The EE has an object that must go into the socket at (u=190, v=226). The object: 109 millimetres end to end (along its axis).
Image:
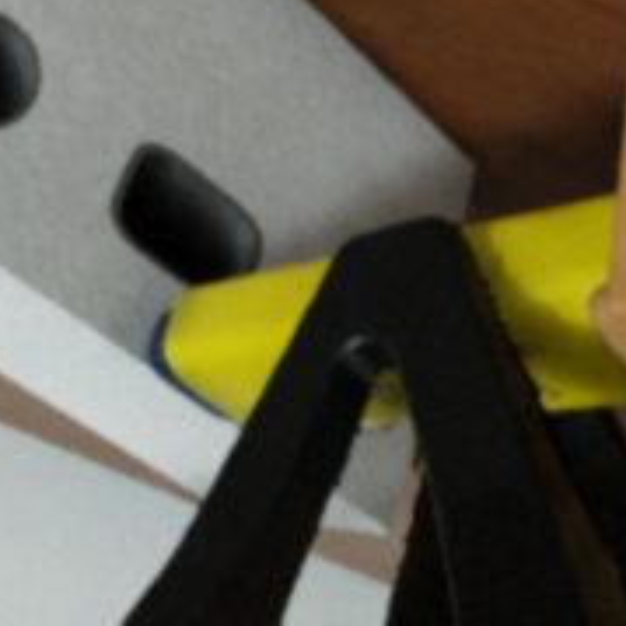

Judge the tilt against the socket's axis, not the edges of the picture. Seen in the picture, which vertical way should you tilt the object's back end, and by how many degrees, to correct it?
Down, 4.0°
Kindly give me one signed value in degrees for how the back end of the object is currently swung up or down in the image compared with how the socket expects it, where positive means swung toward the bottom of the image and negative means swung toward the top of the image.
-4.0°
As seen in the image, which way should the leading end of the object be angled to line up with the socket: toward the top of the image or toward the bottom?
top
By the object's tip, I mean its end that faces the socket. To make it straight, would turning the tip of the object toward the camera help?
No
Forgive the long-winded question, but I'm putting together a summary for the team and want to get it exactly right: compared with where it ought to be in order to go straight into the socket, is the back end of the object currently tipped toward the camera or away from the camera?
Away
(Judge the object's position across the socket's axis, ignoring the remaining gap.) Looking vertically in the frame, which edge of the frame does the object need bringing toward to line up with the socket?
The top edge
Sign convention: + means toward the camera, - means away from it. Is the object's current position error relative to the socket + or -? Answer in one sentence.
The error is +.
